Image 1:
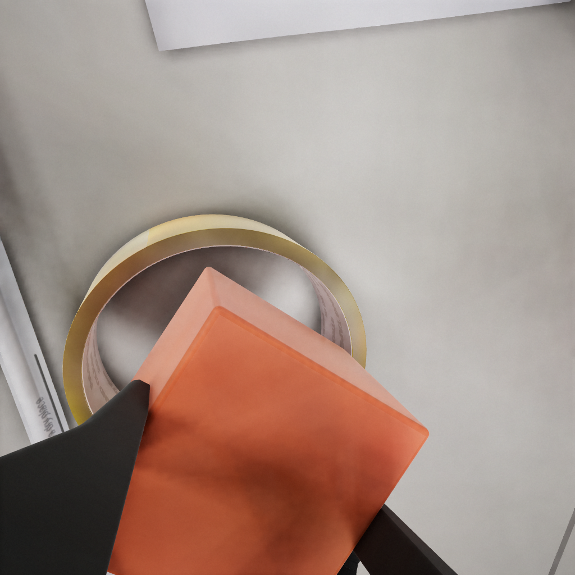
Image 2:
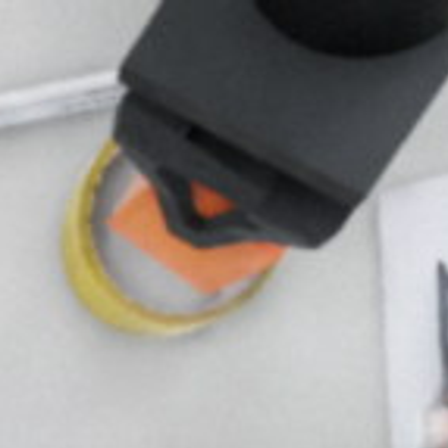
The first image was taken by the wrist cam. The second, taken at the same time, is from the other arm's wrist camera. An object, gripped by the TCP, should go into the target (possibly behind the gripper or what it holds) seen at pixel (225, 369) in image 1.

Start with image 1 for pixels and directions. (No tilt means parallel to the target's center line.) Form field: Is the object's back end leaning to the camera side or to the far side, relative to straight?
The back end leans 6° to the camera side.
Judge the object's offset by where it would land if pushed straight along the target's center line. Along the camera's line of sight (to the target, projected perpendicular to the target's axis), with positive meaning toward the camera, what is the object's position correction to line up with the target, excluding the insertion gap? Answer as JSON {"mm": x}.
{"mm": 1.5}
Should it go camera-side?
Yes.
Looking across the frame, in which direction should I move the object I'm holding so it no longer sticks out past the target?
To the left.
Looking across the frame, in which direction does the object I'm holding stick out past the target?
To the right.
